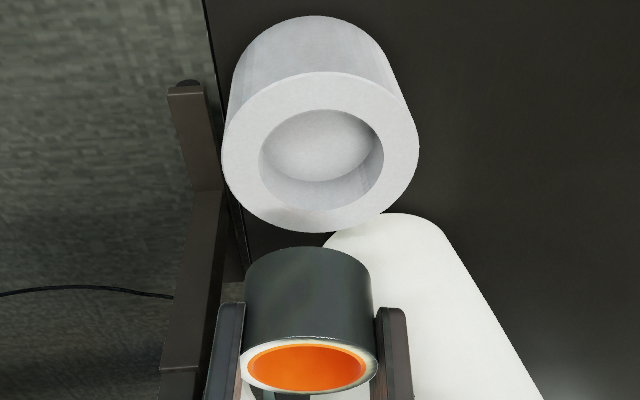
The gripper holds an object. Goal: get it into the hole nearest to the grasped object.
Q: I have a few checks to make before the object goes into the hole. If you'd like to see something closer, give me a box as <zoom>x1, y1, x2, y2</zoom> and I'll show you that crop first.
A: <zoom>90, 20, 470, 400</zoom>
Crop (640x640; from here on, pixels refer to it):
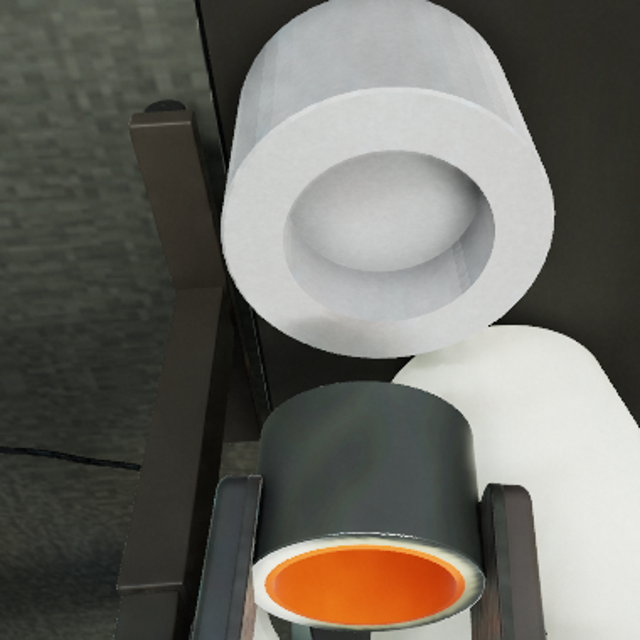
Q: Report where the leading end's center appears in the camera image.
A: (367,443)
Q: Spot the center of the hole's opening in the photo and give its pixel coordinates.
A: (389,243)
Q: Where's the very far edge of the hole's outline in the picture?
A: (395,321)
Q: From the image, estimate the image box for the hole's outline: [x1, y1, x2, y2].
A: [282, 150, 495, 321]
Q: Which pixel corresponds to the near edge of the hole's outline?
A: (383,150)
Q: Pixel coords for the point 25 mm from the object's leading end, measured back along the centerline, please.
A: (365,588)
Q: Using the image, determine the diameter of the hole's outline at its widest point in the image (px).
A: 213 px
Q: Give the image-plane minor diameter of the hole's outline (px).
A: 170 px
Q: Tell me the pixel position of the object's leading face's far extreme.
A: (374,495)
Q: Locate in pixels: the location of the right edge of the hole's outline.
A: (495,234)
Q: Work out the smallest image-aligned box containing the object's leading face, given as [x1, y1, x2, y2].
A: [260, 379, 472, 494]
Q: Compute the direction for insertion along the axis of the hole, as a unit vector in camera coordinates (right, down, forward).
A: [-0.07, -0.66, 0.75]
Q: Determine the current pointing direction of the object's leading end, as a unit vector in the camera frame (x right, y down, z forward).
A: [-0.01, -0.74, 0.67]
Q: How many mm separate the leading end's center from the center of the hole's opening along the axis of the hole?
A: 25 mm
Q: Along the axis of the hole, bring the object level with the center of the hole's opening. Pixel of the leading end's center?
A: (360,341)
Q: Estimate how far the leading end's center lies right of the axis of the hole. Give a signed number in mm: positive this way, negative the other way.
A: -7
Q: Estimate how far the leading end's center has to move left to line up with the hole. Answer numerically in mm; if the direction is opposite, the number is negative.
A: -7
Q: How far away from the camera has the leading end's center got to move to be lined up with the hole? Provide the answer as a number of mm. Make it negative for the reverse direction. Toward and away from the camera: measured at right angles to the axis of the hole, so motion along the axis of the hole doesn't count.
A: -23
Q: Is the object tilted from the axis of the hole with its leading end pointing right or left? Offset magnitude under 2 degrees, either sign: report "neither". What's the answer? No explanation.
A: right
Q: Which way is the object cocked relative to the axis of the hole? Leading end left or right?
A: right
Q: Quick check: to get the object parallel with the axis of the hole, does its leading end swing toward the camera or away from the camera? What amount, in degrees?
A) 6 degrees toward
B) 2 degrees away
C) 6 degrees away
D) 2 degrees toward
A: C
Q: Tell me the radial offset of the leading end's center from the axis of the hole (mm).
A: 24 mm
